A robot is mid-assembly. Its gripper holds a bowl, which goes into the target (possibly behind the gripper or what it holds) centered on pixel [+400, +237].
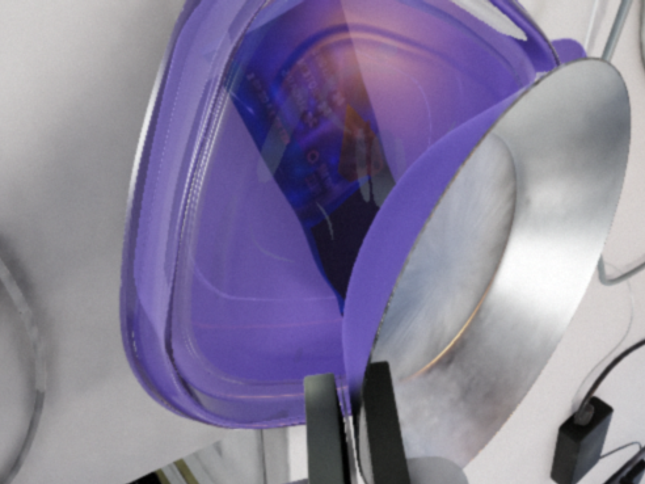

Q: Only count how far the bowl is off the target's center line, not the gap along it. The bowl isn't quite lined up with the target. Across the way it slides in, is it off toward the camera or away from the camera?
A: toward
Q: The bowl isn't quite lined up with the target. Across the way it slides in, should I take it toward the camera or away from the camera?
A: away
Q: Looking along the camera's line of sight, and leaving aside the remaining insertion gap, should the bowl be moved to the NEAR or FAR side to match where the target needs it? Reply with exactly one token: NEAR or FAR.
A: FAR
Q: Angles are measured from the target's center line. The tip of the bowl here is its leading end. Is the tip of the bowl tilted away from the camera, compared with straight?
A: No
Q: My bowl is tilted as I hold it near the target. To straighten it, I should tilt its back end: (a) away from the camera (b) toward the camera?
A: b
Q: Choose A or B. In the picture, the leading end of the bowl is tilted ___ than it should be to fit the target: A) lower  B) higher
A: A
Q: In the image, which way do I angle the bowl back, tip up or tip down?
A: Tip up
